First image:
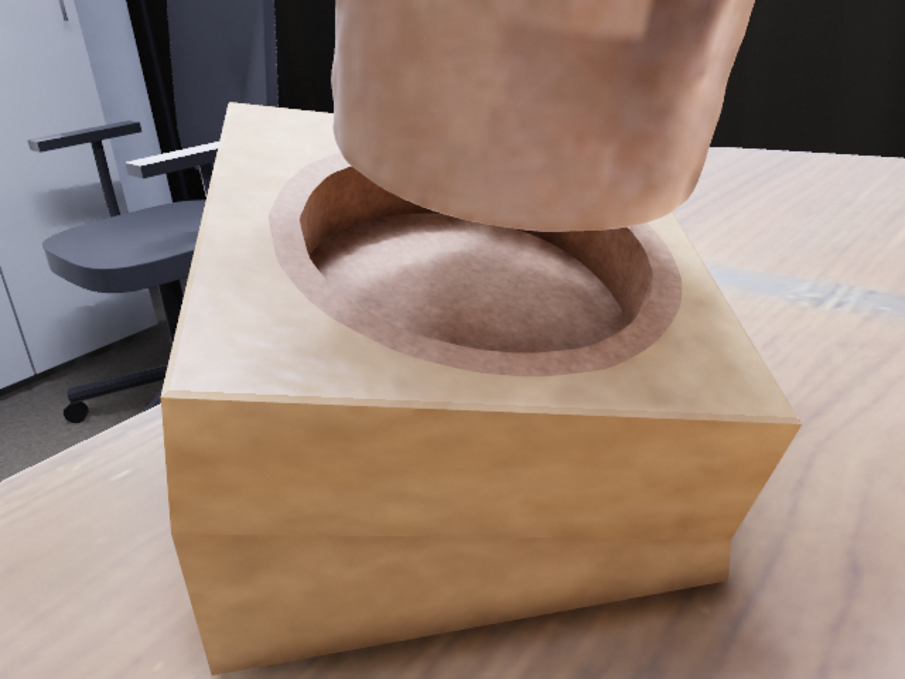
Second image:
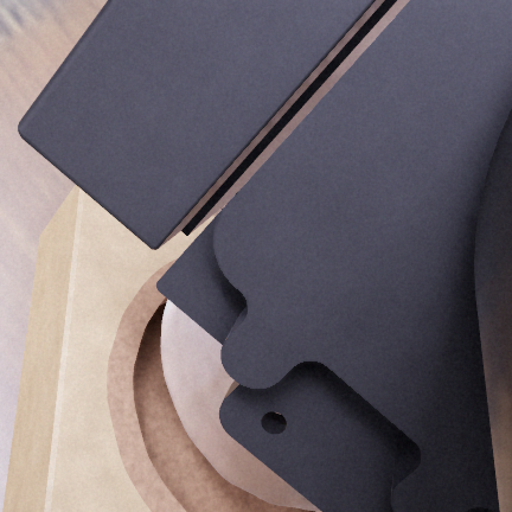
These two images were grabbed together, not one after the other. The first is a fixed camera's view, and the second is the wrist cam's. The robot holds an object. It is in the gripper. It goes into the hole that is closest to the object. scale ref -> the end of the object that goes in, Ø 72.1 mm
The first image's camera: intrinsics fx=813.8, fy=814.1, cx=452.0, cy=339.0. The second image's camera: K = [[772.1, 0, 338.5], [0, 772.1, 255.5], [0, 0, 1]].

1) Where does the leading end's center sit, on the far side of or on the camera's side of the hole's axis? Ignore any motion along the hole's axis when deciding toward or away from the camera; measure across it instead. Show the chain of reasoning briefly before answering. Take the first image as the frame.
The first image: leading end at (513, 150), hole at (479, 237)
The second image: leading end at (302, 357), hole at (271, 398)
Let g be the gap along the axis, d the offset away from the first image's camera, and s the offset to the right in the first image
s ≈ 2.9 mm
In the first image it looks 18.1 mm out along the axis: 0.86 g + 0.51 d - 0.01 s = 18.1
In the second image it looks 10.9 mm out along the axis: 0.6 g - 0.54 d + 0.6 s = 10.9
Solving: g = 18.8 mm, d = 3.9 mm
Final answer: Far side
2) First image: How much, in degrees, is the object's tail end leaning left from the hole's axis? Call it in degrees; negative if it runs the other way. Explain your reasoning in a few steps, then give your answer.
Leading end at (513, 150)
20 mm back along its center line: (530, 47)
If it were straight, that would be at (537, 50)
The difference has a component of 7.1 px left
At about 5.46 px/mm, that's 7.1 / 5.46 = 1.3 mm
Its tail end leans asin(1.3 / 20) = 4° that way, so its leading end points right
Final answer: 4
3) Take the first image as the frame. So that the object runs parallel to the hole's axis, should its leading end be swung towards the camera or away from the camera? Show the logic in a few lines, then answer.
If it were straight, the object would be seen about 65° from end-on
It's seen about 69° from end-on
Its tail end leans 69 - 65 = 4° away from the camera, so its leading end points towards the camera
Final answer: Away
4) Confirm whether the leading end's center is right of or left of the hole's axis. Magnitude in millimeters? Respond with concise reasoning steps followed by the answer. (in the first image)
Leading end at (513, 150), hole at (479, 237)
Gap along the axis ≈ 18.8 mm
Pushed straight in, it lands at (495, 231)
Its miss has a component of 13.9 px right
Scale that way ≈ 4.75 px/mm
Offset = 13.9 / 4.75 = 2.9 mm
Final answer: 2.9 mm right
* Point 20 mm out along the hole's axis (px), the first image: (498, 149)
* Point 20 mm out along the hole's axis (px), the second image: (315, 373)
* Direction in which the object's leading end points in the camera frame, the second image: [-0.52, 0.41, 0.75]
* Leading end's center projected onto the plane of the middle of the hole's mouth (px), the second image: (261, 382)
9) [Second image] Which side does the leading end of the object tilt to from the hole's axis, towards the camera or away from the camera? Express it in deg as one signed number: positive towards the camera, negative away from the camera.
-5
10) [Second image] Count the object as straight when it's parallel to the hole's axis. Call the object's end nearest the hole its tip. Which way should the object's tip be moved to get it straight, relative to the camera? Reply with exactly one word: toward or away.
toward
